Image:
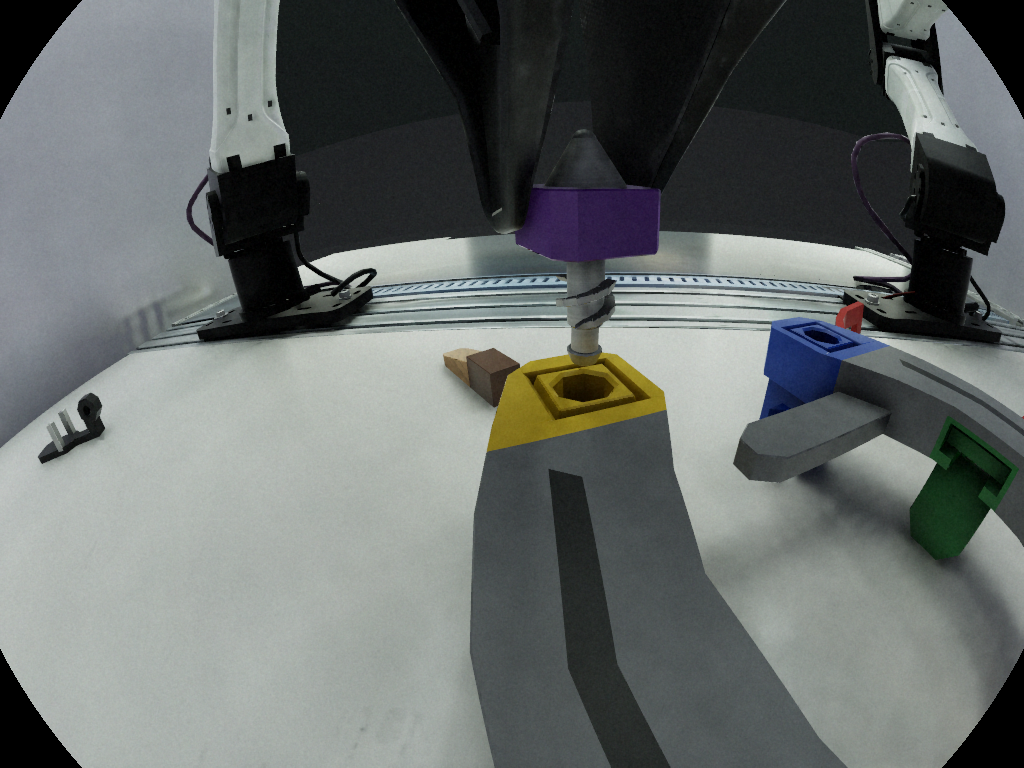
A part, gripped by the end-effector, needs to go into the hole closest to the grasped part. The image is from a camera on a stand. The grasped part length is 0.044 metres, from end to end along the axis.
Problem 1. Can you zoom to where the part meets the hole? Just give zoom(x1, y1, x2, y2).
zoom(510, 170, 750, 410)
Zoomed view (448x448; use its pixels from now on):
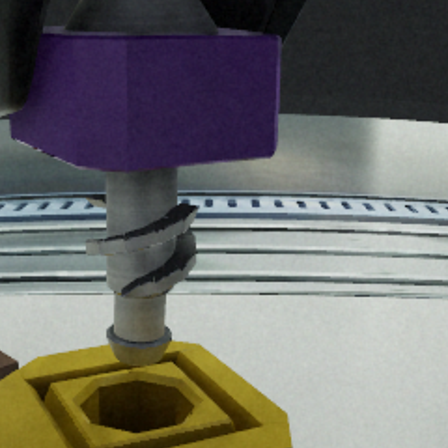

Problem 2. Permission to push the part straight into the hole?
Not yet. Tilt the part's top 2° to the left and 3° further from the camera, pivoting on its leading end. Then slide it straight in.
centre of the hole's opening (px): [137, 399]
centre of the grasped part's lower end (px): [138, 356]
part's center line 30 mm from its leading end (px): [141, 72]
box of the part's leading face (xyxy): [109, 343, 167, 370]
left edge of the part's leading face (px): [109, 355]
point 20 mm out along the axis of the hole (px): [134, 222]
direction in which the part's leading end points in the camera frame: [0.06, 0.85, 0.52]
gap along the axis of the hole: 0.0051 m
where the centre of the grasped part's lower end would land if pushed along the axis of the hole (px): [138, 398]
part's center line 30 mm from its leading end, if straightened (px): [129, 71]
